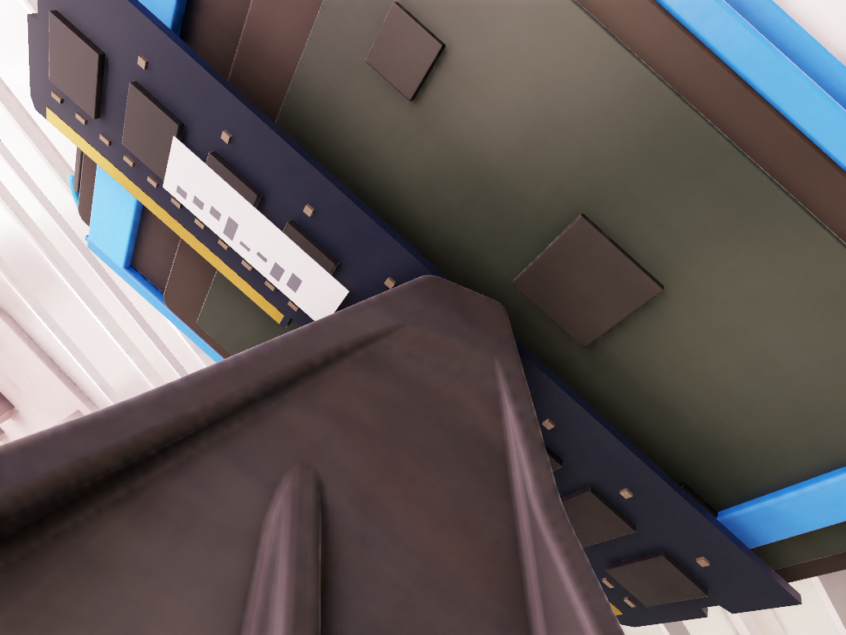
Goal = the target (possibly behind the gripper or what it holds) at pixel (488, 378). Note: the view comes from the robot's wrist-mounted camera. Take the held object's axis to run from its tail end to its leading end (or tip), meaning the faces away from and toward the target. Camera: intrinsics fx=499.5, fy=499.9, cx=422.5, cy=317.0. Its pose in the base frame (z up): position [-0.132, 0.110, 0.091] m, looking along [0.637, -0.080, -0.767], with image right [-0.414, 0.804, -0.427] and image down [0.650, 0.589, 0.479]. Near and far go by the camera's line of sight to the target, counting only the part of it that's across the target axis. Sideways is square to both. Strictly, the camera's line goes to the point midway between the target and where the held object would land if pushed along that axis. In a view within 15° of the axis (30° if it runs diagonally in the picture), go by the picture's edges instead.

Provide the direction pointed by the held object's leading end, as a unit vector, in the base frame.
[-0.06, -0.02, -1.00]

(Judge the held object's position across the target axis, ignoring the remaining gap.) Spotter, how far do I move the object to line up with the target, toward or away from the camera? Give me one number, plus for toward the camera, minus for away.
-2.4 mm

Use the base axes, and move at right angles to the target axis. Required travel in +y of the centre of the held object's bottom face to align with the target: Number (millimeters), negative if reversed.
18.7

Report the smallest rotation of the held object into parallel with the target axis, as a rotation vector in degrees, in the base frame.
[1, -3, 0]

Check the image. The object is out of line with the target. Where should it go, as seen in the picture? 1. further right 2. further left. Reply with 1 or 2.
1

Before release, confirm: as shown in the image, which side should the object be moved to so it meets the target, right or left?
Right

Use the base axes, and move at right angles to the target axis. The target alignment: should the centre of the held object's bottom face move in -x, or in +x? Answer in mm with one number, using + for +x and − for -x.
2.9

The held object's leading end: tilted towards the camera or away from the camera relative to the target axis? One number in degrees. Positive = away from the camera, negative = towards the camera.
-3.2

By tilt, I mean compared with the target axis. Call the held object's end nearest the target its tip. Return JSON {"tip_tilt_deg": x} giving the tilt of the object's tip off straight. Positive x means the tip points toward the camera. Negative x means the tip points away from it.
{"tip_tilt_deg": 3.2}

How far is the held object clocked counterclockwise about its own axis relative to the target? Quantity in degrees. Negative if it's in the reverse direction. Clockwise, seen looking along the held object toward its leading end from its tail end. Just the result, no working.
-1.1

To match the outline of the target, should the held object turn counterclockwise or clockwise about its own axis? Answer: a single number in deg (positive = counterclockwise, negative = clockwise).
1.1

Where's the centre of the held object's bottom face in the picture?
(383, 319)

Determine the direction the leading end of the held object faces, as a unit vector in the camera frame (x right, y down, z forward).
[0.43, -0.53, 0.73]

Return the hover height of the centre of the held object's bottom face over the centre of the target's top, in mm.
6.8 mm

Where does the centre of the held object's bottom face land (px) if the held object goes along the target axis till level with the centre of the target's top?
(403, 299)
